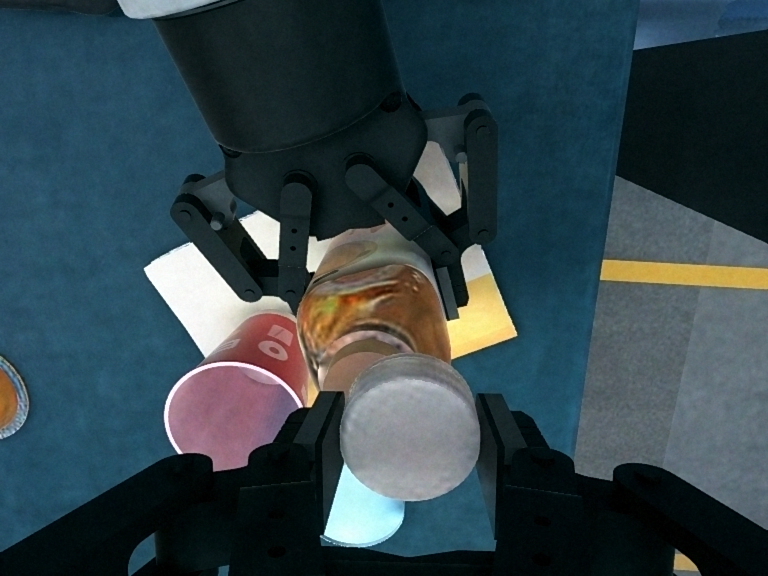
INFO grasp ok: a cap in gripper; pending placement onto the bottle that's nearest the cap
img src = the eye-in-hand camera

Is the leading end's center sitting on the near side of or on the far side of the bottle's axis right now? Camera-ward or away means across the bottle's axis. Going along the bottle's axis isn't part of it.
near side
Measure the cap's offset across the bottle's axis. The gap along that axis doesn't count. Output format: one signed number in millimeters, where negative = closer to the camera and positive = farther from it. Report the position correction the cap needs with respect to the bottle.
10.5
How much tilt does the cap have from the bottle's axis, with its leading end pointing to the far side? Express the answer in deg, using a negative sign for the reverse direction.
4
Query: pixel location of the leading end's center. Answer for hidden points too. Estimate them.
(409, 411)
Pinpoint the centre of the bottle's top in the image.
(367, 393)
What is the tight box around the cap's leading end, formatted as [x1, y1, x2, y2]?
[345, 352, 474, 466]
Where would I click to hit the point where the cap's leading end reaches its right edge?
(474, 417)
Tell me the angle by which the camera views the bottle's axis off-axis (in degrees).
32
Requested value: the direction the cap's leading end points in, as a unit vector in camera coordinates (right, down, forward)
[0.05, -0.29, 0.96]
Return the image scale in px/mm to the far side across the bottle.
2.5
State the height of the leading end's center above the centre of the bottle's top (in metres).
0.0245
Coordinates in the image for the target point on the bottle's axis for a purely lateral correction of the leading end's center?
(361, 436)
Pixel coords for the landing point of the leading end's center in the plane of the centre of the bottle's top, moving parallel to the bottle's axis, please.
(410, 370)
